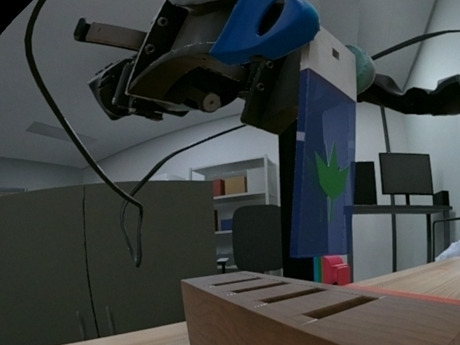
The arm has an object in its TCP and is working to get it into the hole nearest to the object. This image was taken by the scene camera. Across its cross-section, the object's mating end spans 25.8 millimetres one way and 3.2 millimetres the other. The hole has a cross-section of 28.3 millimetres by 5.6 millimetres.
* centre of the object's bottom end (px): (323, 255)
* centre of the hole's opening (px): (344, 305)
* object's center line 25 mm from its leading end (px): (328, 171)
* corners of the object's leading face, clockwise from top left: (288, 256), (342, 253), (350, 254), (298, 258)
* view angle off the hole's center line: 74.6°
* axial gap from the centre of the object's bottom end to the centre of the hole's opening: 16 mm
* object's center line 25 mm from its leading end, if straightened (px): (319, 171)

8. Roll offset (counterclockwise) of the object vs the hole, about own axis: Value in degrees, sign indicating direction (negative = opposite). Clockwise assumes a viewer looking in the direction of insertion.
8.7

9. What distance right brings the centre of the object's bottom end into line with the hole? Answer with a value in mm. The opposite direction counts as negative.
6

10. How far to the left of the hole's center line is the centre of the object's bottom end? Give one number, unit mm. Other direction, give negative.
6

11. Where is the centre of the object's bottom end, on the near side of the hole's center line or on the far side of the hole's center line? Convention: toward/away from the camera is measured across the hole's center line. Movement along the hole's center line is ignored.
near side

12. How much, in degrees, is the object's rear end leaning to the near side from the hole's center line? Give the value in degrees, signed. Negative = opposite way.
1.4

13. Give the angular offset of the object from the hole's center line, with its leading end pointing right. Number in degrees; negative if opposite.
-6.4
